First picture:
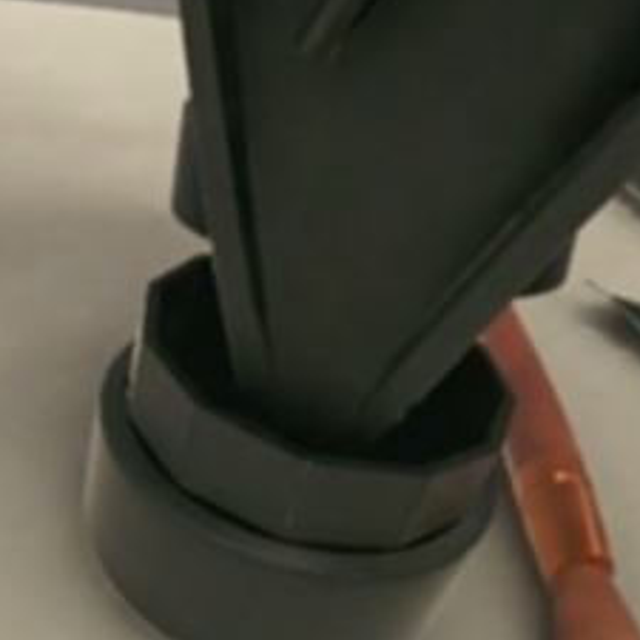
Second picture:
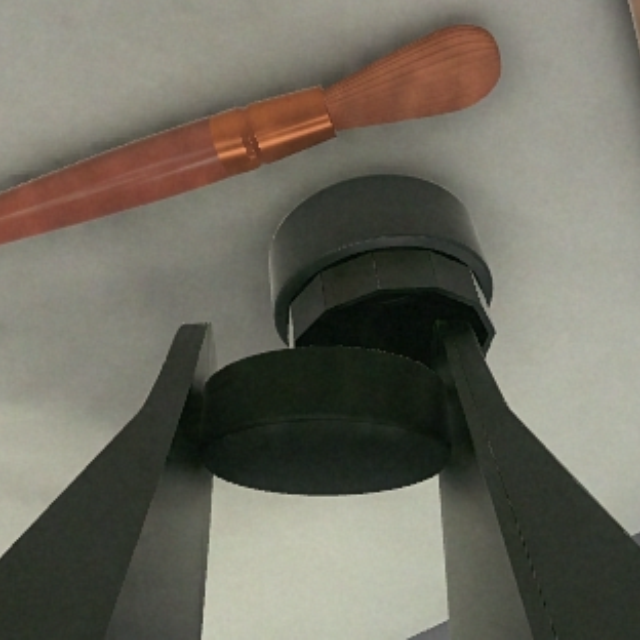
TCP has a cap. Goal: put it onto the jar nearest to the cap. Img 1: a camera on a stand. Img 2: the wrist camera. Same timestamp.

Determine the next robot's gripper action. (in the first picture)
Swing the cap's tail end 8° right and 7° towards the camera, pivoting on its leading end. Move the cap 14.8 mm towards the camera. Then slide it straight on.
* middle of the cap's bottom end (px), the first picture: x=370, y=232
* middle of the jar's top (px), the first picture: x=335, y=343
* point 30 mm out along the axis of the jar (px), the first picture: x=431, y=70
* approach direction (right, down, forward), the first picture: [-0.30, 0.85, 0.43]
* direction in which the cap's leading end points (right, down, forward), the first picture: [-0.17, 0.93, 0.31]
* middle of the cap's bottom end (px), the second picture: x=324, y=397
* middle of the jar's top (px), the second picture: x=392, y=352
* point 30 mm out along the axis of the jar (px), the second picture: x=422, y=493
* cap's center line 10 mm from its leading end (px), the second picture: x=325, y=447
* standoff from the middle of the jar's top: 7.6 mm
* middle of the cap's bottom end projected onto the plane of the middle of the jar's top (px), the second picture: x=320, y=365
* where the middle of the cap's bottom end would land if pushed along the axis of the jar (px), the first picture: x=351, y=287
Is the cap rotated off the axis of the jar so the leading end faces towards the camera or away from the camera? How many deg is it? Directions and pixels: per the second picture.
8° towards
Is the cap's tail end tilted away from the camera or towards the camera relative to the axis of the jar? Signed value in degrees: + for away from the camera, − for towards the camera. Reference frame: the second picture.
8
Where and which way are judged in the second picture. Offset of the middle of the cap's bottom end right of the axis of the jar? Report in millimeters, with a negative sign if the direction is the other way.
-14.8
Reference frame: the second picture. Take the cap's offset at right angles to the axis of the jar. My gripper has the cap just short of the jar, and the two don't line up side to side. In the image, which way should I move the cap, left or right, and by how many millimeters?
Right, 14.8 mm
